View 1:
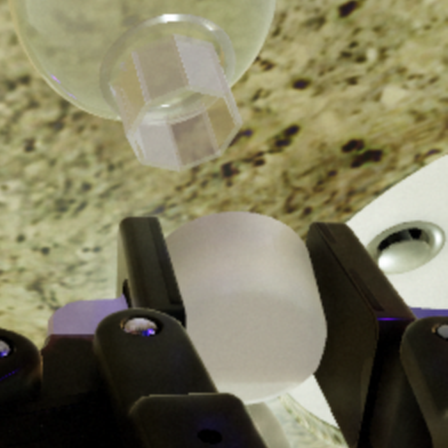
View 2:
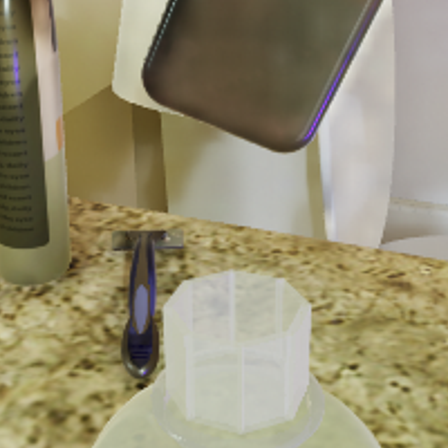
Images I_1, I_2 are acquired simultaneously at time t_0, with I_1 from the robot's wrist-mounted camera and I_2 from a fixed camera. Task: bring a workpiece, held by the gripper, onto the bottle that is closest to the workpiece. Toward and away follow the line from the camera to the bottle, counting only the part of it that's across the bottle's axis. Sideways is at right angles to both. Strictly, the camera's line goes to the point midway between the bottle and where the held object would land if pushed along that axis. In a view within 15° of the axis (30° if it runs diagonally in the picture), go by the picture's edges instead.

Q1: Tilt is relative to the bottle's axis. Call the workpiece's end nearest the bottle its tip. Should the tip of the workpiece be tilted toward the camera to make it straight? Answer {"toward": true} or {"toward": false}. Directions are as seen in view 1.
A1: {"toward": true}

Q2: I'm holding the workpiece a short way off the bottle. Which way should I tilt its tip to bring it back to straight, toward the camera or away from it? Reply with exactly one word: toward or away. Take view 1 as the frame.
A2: toward

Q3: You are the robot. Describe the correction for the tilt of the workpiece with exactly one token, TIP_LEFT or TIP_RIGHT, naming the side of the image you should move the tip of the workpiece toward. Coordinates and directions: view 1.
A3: TIP_LEFT

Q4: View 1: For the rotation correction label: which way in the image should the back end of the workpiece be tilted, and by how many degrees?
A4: Right, 5°

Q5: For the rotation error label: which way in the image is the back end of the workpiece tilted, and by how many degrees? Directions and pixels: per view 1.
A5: Left, 5°

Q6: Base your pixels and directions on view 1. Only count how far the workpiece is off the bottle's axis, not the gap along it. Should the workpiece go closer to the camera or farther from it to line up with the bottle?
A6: Closer

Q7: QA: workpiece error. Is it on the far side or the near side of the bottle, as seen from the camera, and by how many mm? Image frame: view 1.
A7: Far side, 3 mm

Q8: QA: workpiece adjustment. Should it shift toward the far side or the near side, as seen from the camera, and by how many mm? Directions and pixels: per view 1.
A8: Near side, 3 mm
